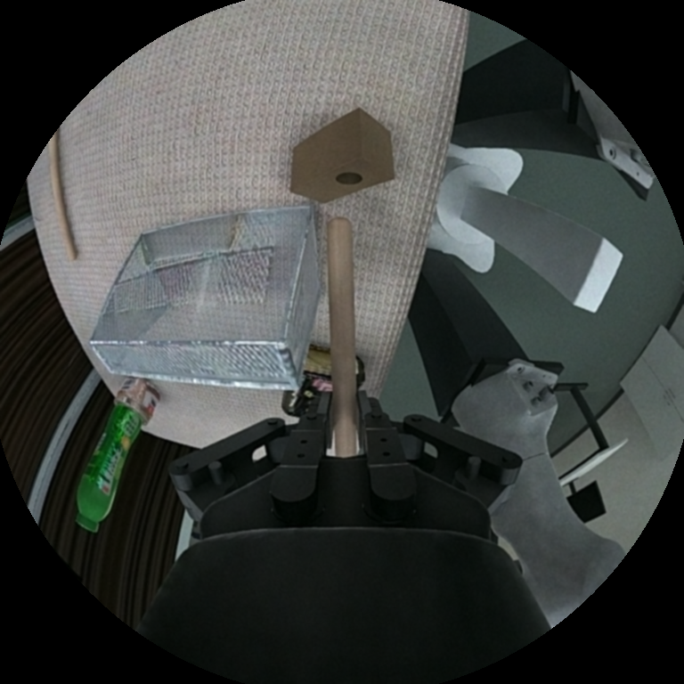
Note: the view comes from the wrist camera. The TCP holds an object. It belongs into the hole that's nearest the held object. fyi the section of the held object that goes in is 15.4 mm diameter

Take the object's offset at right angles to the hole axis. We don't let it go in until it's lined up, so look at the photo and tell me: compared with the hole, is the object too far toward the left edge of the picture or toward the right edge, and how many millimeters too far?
Toward the left edge, 6.3 mm
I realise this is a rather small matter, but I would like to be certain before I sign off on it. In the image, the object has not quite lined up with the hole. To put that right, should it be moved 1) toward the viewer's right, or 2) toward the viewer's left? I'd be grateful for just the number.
1
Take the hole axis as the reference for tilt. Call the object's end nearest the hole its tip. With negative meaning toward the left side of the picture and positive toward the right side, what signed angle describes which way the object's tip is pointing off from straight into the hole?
-2°
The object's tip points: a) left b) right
a
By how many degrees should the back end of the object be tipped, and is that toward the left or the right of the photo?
2°, toward the left.
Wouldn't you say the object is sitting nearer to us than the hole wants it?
No
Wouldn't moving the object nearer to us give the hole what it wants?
Yes
